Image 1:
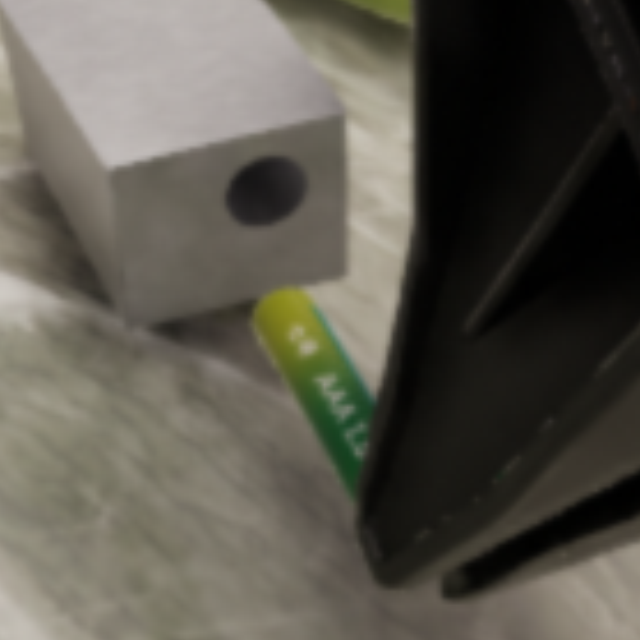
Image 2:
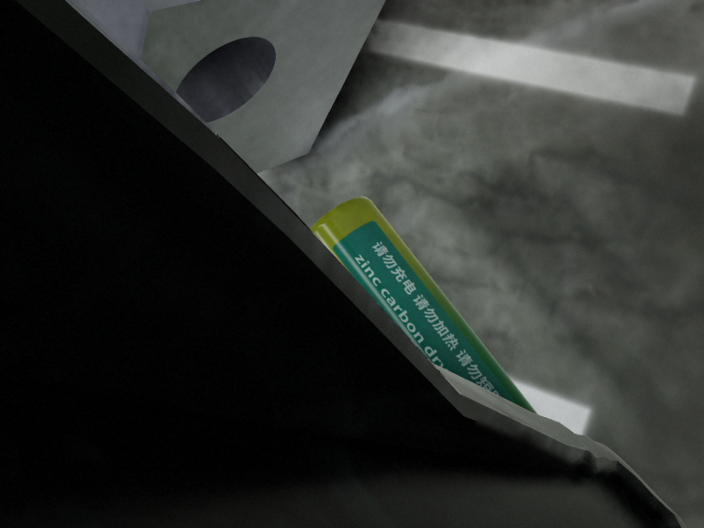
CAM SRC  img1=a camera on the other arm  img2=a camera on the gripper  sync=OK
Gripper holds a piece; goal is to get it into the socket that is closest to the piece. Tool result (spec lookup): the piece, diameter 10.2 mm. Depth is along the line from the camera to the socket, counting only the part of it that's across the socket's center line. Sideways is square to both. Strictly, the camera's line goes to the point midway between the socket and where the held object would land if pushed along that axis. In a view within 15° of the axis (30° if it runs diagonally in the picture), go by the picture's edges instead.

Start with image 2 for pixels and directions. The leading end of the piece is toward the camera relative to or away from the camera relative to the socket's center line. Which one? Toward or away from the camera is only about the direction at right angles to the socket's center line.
Away

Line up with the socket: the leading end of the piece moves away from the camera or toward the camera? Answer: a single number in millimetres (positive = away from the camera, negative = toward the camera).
-8.0

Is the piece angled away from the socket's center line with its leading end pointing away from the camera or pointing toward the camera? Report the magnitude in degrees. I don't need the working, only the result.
Away, 2°
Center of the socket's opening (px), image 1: (266, 191)
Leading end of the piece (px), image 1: (281, 312)
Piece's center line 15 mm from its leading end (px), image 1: (327, 388)
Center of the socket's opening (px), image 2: (225, 82)
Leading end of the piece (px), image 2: (333, 222)
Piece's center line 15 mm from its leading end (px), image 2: (409, 322)
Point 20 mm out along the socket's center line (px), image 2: (326, 217)
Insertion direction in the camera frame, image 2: [-0.58, -0.78, 0.22]
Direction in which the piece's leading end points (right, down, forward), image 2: [-0.58, -0.77, 0.25]
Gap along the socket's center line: 18.5 mm
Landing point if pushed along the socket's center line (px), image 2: (247, 107)
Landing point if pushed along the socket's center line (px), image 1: (230, 225)

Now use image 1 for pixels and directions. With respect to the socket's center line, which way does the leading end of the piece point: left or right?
Left

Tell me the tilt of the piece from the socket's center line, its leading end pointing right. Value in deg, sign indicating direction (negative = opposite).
-2
